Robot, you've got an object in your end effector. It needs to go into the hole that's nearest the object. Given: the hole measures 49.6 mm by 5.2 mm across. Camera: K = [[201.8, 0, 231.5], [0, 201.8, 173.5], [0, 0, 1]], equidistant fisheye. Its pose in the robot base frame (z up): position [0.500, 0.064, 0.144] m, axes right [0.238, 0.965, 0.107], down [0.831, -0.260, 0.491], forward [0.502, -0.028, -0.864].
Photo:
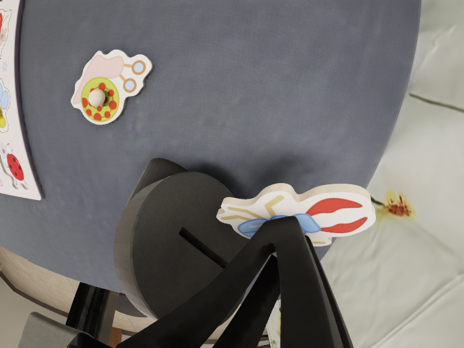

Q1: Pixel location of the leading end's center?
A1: (238, 230)

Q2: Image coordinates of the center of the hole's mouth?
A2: (208, 252)

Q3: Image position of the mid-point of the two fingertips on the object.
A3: (287, 229)

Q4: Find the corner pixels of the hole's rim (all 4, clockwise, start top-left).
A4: (182, 226), (232, 266), (229, 272), (178, 233)

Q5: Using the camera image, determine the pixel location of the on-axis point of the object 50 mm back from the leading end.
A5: (332, 214)

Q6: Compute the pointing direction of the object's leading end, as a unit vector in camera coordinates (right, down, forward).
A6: [-0.69, 0.28, 0.67]

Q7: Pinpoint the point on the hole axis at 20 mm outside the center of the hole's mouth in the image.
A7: (235, 252)

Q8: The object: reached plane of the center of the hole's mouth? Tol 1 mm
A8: No

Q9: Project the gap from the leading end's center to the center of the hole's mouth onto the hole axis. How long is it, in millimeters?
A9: 24.8 mm

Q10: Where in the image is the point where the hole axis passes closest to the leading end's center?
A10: (243, 251)

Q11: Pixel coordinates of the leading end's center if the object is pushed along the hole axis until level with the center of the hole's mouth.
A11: (204, 234)

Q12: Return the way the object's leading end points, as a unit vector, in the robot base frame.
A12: [0.40, -0.76, -0.51]

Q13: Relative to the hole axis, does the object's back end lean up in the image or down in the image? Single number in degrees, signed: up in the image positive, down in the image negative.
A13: 0

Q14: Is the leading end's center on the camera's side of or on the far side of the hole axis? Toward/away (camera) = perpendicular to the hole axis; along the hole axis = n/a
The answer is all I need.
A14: Camera's side

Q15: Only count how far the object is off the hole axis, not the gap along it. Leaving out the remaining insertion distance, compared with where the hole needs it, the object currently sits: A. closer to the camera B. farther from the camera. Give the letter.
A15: A

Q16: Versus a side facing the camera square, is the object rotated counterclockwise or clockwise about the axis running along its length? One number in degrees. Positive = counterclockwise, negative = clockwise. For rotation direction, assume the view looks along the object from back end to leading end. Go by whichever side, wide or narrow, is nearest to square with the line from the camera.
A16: -33

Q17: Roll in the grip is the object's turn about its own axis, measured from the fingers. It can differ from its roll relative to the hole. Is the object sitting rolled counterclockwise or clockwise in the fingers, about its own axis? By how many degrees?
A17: Counterclockwise, 9°

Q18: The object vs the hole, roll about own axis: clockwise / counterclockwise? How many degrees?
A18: Counterclockwise, 4°

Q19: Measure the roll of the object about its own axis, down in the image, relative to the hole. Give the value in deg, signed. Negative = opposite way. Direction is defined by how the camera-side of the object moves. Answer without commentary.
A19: +4

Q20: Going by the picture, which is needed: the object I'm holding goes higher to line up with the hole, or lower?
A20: lower

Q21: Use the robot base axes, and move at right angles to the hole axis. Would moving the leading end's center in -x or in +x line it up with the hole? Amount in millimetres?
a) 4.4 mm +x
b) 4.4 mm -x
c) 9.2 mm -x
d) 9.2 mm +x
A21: d

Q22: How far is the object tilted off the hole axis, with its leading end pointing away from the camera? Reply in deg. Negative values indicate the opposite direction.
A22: +9

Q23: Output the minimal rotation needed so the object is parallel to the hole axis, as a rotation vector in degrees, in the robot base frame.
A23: [-6, 1, -7]
